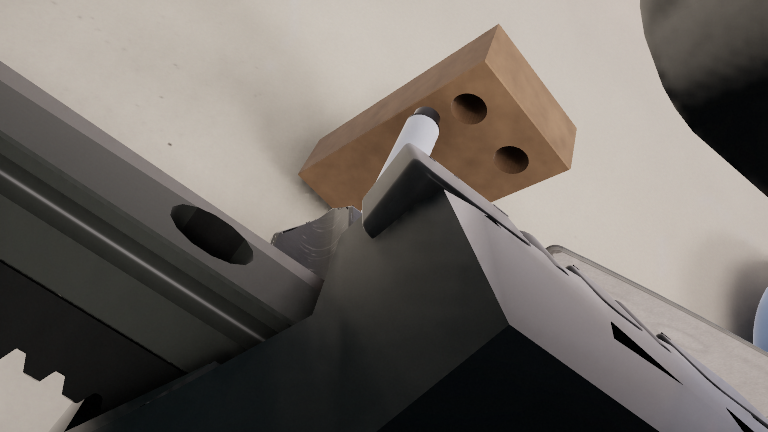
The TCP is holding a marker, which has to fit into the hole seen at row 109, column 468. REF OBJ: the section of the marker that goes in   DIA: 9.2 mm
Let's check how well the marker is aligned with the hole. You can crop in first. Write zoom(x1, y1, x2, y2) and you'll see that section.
zoom(360, 30, 520, 190)
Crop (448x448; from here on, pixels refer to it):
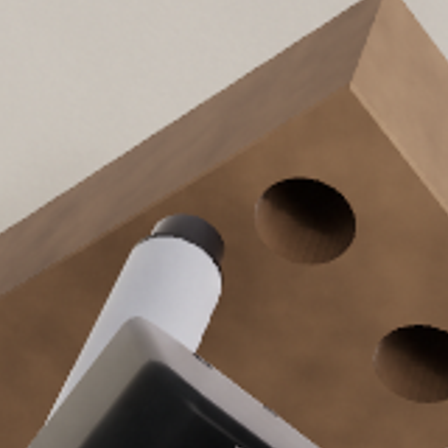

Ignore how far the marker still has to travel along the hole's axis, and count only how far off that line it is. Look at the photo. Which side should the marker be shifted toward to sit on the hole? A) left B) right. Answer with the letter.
B

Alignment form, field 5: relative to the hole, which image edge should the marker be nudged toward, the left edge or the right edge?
Right edge

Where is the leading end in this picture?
[189, 243]

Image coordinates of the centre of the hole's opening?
[304, 222]

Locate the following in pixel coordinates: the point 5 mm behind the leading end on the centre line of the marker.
[175, 273]

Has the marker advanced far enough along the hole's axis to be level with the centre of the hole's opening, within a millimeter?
No

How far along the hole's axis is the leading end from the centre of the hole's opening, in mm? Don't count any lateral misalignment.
9.7 mm

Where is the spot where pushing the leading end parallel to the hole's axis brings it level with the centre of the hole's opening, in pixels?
[214, 187]
